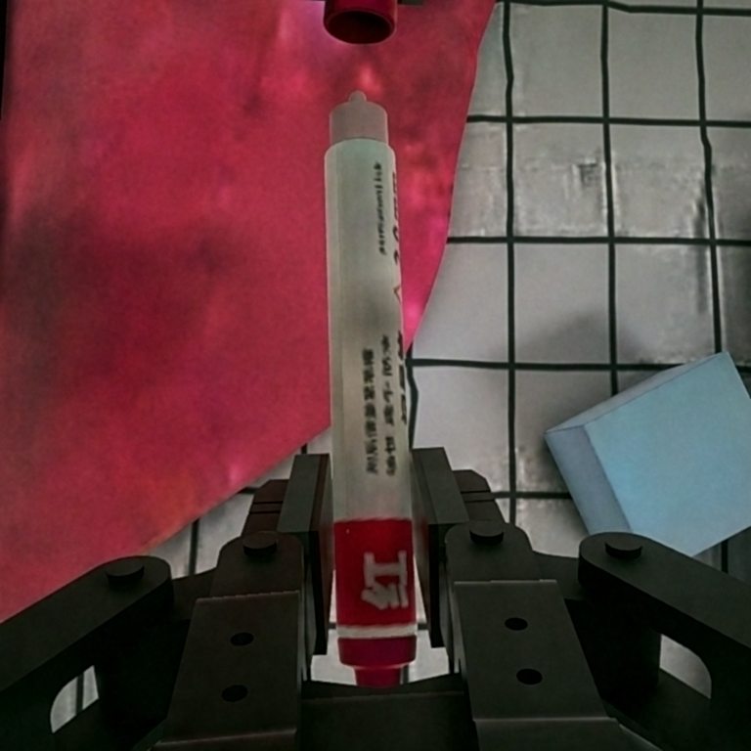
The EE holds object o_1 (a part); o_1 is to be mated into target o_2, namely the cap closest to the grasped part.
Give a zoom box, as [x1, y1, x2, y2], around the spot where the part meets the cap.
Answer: [210, 0, 590, 380]
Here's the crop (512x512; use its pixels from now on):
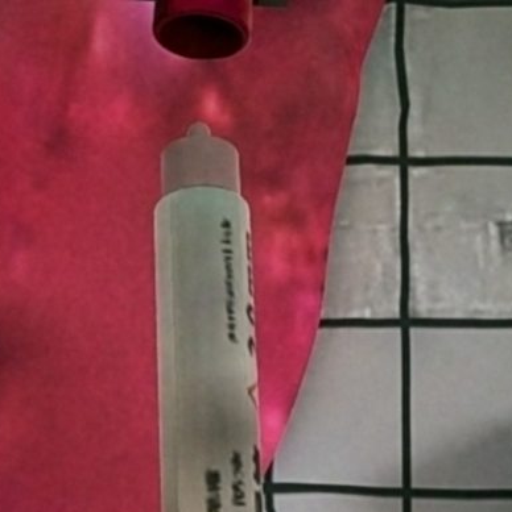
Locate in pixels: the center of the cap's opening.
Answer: (201, 37)
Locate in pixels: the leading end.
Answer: (198, 124)
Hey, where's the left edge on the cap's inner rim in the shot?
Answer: (159, 34)
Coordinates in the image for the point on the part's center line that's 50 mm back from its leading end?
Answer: (209, 416)
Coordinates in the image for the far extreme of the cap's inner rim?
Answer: (200, 58)
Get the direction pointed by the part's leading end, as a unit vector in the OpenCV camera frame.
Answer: [-0.04, -0.97, 0.23]
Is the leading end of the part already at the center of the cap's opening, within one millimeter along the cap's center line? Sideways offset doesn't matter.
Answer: no
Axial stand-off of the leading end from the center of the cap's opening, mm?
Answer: 16.0 mm
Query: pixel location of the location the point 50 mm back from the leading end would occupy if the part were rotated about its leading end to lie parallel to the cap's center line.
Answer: (182, 427)
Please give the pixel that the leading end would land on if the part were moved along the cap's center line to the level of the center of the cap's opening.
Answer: (203, 30)
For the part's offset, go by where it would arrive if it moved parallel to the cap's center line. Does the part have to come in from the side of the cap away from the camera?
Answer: No
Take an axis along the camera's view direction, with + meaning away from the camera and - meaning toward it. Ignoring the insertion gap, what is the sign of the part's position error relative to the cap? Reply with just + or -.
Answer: -
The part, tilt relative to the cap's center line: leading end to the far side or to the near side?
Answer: far side
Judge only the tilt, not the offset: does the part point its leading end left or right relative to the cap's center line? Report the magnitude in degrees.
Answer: left, 5 degrees
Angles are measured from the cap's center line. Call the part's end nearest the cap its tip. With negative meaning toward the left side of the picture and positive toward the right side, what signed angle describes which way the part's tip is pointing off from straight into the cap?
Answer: -5°
